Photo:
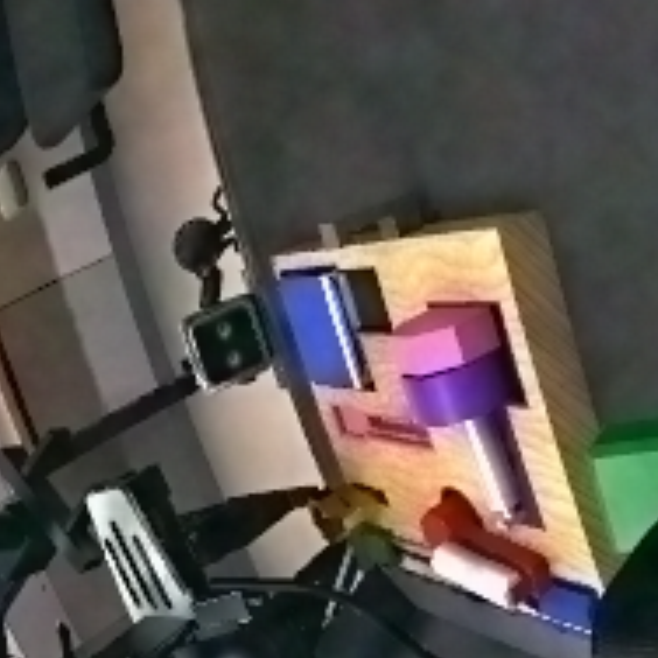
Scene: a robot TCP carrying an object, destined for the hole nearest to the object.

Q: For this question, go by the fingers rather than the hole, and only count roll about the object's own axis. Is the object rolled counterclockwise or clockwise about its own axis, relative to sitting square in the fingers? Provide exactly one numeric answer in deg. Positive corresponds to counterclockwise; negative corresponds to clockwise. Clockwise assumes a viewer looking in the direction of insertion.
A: -13.2

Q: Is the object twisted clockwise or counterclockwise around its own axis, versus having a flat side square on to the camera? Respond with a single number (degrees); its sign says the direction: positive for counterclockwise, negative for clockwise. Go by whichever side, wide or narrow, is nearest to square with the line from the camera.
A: -27.5

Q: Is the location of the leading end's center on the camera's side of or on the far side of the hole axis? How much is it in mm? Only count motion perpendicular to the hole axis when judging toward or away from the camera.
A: Can't tell exactly from this view: probably between 1.0 mm to the camera's side and 21.0 mm to the far side. A closer look or another angle would help.

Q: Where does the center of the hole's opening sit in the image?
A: (369, 494)

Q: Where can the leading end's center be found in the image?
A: (362, 496)

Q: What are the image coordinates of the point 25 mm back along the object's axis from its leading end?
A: (325, 518)

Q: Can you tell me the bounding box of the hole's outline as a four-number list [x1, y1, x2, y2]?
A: [350, 481, 389, 507]

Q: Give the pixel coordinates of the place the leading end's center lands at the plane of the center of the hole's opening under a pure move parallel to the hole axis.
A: (365, 494)

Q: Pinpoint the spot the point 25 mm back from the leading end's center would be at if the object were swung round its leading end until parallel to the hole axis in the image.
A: (325, 519)
